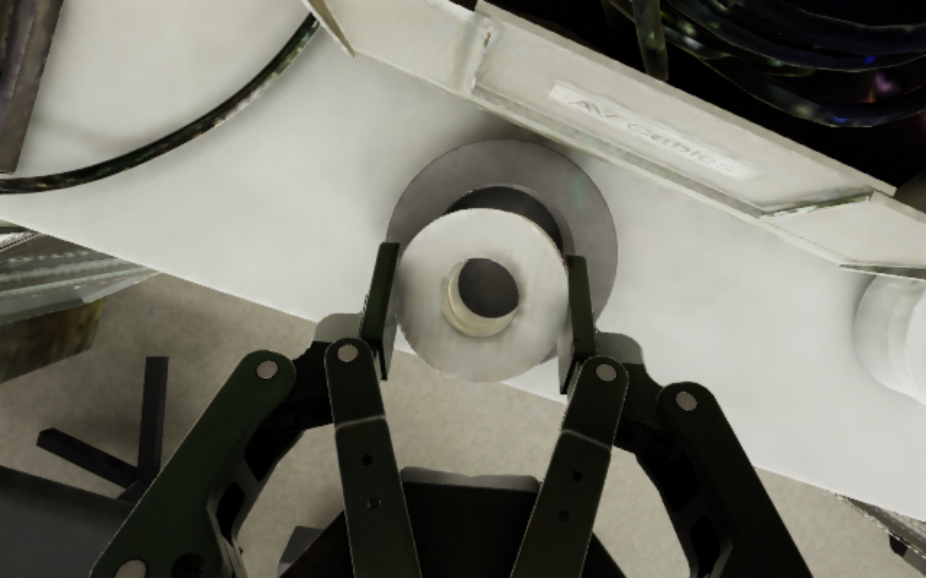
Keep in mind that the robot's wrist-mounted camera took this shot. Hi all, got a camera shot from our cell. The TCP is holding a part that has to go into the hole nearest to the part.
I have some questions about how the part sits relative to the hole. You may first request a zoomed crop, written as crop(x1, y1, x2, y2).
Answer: crop(280, 70, 660, 450)
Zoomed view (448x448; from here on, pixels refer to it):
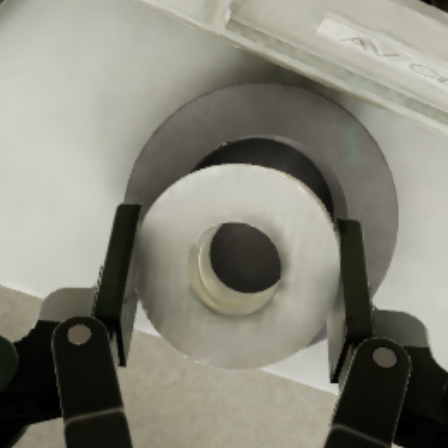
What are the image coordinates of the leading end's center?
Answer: (248, 254)
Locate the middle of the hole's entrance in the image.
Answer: (262, 222)
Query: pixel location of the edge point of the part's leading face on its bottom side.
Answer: (248, 340)
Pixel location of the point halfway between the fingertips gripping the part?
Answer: (236, 226)
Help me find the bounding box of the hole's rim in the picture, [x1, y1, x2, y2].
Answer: [175, 134, 347, 306]
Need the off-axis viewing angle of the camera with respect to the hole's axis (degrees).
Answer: 8
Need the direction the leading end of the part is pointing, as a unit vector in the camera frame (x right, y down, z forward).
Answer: [0.16, -0.12, 0.98]
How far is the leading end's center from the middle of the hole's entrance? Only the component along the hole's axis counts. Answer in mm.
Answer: Unclear when looking along the axis: roughly 0 to 11 mm. A look from the side would help.
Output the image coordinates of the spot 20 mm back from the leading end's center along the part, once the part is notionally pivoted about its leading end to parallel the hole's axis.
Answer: (256, 263)
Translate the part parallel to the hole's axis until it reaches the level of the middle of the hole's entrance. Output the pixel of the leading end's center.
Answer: (246, 251)
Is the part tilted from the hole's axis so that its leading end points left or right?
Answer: Right
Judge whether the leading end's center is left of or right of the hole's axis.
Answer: Left
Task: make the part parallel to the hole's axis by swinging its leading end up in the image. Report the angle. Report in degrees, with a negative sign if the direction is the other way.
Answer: 0
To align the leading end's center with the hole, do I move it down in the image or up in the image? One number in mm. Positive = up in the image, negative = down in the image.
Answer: 8.8
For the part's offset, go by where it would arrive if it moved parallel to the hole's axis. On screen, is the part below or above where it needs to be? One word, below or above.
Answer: below
